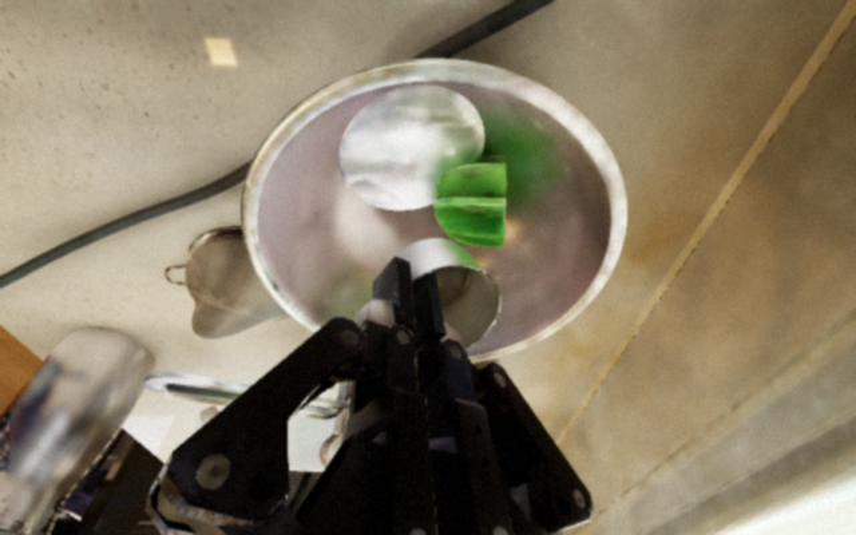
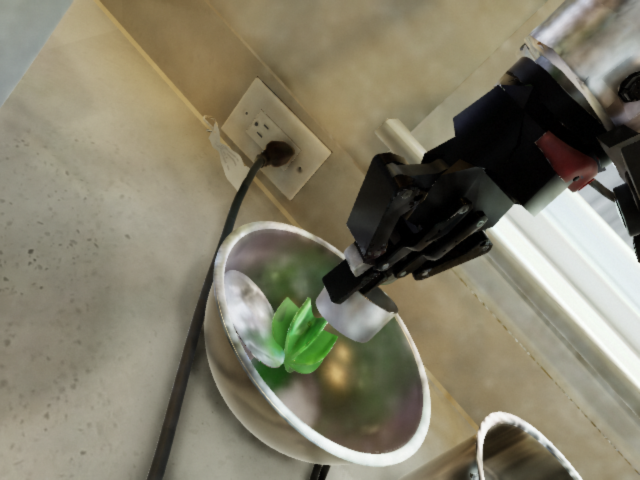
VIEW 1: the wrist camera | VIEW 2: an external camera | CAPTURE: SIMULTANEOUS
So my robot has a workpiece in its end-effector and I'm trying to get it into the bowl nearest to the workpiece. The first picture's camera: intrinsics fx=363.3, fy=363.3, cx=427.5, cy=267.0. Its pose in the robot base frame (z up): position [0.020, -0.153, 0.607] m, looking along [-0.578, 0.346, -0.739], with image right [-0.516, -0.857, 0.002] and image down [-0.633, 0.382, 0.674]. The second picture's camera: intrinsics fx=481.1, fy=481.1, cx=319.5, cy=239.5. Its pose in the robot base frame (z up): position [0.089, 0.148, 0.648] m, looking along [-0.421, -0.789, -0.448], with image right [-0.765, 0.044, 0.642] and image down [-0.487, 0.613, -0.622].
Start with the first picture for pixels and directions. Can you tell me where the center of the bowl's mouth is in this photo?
x=433, y=265
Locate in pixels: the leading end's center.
x=429, y=276
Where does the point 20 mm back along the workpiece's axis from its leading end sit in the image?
x=439, y=299
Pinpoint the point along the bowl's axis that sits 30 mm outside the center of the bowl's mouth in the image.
x=434, y=307
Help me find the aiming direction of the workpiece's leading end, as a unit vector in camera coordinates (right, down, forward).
[-0.25, -0.52, 0.82]
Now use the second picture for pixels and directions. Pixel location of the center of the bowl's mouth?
x=334, y=325
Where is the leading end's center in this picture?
x=341, y=321
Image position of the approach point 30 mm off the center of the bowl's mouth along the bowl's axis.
x=362, y=301
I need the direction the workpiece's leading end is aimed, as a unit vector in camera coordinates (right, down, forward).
[-0.59, 0.79, 0.20]
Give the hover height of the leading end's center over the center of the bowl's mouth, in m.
0.008
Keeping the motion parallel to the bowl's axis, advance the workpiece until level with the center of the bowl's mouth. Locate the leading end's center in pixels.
x=333, y=327
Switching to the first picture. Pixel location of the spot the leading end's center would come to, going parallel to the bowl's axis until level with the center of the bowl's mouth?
x=429, y=266
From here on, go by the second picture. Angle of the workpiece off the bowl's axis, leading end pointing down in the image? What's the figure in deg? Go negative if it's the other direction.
11
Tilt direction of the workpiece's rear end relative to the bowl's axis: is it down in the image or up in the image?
up
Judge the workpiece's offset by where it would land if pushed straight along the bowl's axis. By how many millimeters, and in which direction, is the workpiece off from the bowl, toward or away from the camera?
2 mm toward the camera
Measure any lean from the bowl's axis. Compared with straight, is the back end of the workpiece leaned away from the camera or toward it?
Away from the camera
